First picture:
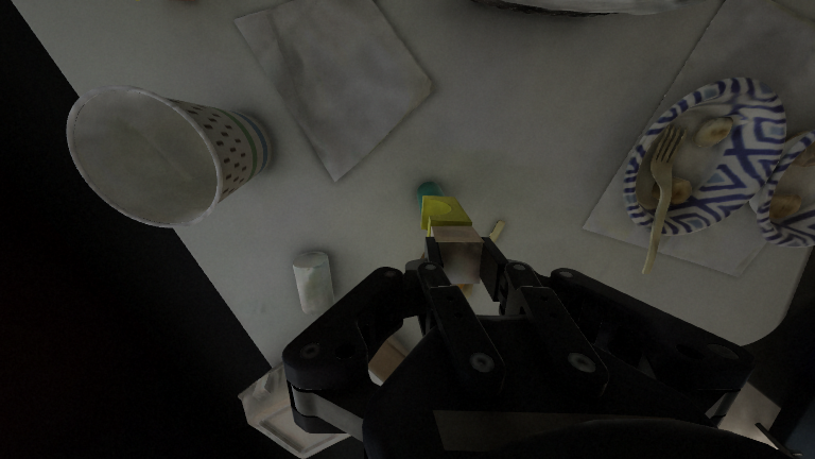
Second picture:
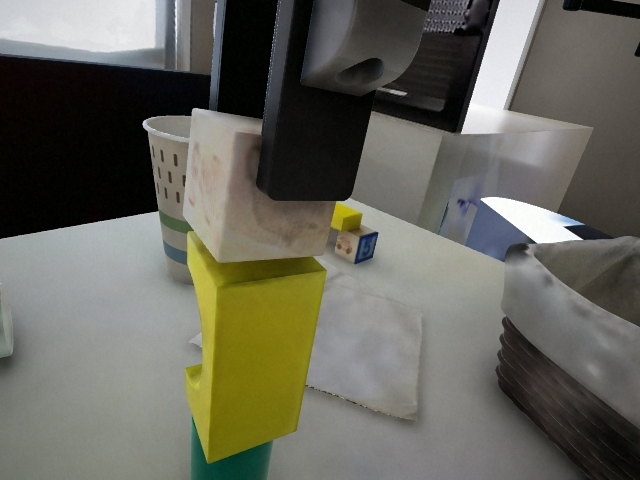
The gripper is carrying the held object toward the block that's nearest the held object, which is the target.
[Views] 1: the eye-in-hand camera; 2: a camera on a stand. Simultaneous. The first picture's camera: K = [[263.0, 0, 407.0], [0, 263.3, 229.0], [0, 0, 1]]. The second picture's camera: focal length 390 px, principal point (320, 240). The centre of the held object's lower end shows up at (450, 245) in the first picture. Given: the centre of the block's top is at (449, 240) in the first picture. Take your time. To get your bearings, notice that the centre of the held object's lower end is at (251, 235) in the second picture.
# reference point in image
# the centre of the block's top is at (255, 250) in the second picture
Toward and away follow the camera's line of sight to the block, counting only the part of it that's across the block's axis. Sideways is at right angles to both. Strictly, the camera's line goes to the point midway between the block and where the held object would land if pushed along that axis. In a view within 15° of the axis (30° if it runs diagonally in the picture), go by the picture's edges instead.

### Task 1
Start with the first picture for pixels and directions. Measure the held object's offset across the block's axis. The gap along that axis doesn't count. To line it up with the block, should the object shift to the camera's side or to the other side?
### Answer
the camera's side
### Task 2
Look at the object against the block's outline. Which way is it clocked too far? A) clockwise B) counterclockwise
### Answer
B
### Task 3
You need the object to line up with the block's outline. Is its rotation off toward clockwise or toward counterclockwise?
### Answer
It's off toward counterclockwise.
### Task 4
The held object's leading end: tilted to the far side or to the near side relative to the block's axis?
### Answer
far side
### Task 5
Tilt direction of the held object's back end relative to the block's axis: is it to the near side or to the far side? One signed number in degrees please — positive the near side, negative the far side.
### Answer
4
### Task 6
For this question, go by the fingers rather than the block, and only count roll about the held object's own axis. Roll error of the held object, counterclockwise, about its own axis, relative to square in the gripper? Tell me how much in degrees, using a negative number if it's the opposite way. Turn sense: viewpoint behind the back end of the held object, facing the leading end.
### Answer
0
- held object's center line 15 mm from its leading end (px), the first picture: (454, 254)
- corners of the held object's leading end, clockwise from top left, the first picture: (430, 225), (472, 225), (469, 263), (429, 263)
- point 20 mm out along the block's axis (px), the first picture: (454, 253)
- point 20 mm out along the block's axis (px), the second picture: (262, 179)
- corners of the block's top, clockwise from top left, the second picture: (186, 231), (281, 224), (329, 270), (216, 286)
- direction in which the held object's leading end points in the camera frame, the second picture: [-0.21, 0.91, 0.36]
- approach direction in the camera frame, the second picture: [-0.16, 0.90, 0.41]
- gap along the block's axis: 4.6 mm
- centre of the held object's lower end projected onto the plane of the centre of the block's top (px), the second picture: (250, 251)
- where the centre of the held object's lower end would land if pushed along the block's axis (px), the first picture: (449, 242)
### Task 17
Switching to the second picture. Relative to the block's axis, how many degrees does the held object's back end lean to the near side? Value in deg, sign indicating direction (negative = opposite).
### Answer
-3
